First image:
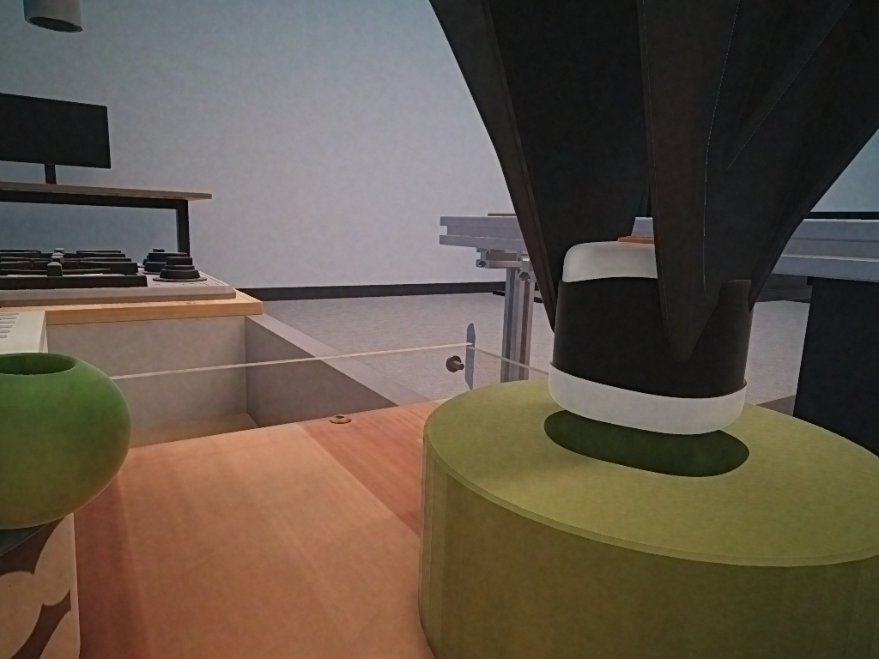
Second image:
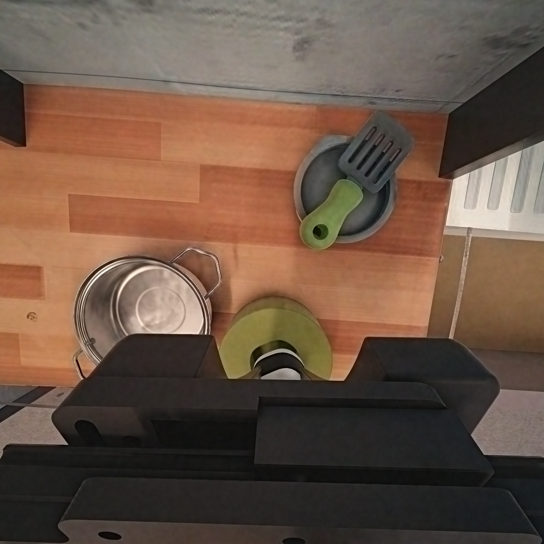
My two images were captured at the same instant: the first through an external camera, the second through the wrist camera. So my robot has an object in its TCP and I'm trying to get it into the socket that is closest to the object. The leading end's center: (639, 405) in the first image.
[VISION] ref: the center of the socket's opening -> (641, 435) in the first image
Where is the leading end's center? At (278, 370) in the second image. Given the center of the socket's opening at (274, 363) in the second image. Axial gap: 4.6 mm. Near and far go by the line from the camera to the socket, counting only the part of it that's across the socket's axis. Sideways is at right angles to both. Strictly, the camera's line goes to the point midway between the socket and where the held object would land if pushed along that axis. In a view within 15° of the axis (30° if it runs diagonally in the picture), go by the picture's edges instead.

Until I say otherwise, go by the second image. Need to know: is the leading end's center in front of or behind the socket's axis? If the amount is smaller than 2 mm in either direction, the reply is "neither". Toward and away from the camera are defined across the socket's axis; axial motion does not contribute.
behind
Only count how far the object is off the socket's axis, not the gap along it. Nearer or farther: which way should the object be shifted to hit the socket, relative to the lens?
Nearer
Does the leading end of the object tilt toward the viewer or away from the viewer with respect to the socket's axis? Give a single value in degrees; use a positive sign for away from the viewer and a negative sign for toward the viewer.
0
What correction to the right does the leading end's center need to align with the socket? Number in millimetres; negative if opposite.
-2.5
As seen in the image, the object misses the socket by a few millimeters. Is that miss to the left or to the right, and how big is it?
To the right, 2.5 mm
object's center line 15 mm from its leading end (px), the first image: (647, 330)
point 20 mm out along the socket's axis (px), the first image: (652, 331)
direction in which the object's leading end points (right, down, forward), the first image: [-0.04, 0.98, 0.18]
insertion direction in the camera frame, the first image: [-0.04, 0.98, 0.18]
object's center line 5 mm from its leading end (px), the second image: (279, 374)
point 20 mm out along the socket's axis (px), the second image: (275, 380)
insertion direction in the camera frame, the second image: [0.00, -0.14, 0.99]
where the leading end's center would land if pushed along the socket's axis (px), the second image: (278, 367)
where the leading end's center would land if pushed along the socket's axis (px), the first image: (637, 428)
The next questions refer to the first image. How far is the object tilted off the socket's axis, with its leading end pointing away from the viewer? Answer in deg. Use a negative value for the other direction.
0
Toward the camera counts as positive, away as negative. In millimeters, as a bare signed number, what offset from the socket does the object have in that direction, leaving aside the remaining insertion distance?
-3.6
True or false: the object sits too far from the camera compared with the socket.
True
